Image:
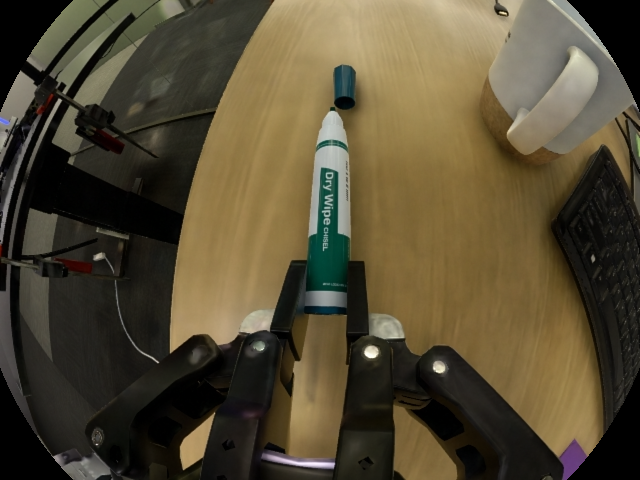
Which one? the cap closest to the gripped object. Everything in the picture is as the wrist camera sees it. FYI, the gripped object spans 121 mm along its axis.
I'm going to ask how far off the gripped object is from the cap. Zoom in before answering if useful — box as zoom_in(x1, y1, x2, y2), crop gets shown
zoom_in(280, 30, 380, 130)
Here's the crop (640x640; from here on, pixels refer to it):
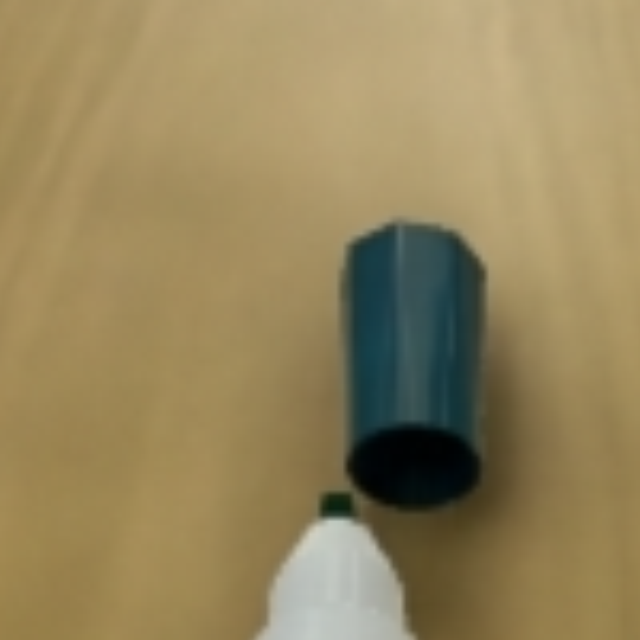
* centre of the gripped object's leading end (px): (340,502)
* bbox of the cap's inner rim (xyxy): [352, 428, 473, 506]
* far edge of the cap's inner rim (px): (412,507)
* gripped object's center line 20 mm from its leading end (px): (337,635)
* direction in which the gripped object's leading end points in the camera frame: [0.05, -0.94, 0.33]
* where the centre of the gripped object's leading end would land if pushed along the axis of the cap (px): (342,424)

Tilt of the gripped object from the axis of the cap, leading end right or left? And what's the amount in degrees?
left, 1 degree

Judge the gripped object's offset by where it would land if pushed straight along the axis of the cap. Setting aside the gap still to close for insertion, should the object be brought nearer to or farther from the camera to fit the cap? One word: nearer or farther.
farther

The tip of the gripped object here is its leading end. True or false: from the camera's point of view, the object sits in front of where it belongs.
True
